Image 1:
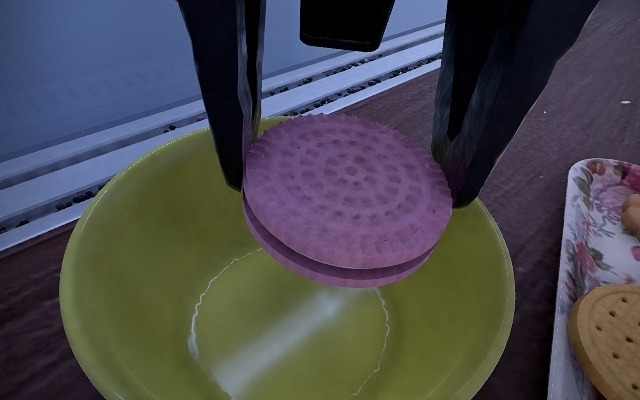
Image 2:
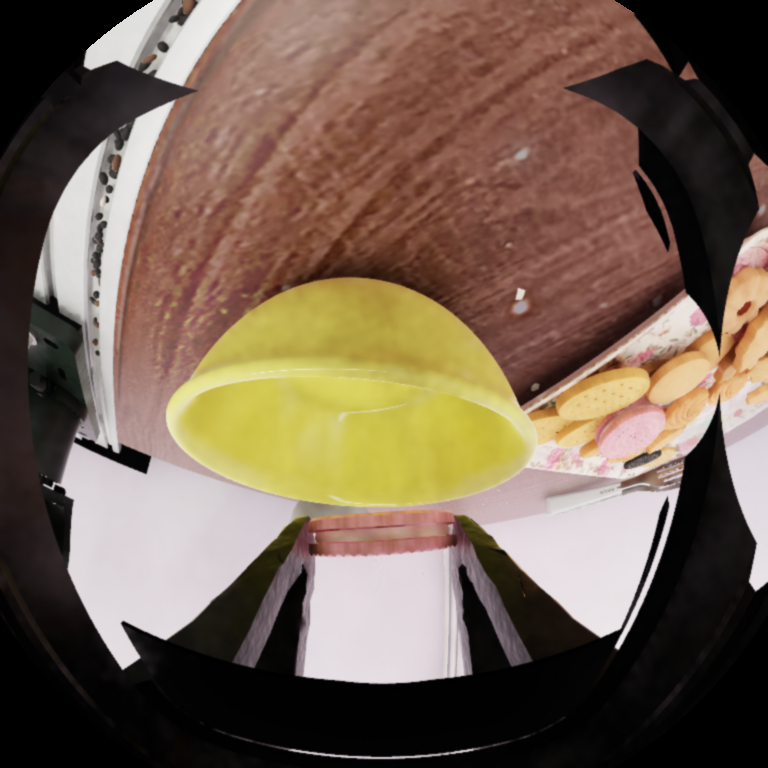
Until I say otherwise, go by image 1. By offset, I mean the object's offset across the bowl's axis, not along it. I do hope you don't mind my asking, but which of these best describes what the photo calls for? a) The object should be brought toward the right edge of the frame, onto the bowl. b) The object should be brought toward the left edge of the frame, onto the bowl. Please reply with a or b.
b
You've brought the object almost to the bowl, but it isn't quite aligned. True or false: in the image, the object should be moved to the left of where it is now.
True
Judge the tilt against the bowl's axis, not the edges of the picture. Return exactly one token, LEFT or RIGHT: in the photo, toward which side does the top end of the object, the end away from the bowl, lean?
RIGHT
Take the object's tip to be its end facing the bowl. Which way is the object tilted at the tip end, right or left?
Left
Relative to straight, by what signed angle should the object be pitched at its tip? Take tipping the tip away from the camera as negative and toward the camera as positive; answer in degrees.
+3°
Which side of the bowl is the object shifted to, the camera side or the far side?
The camera side, 6.3 mm.
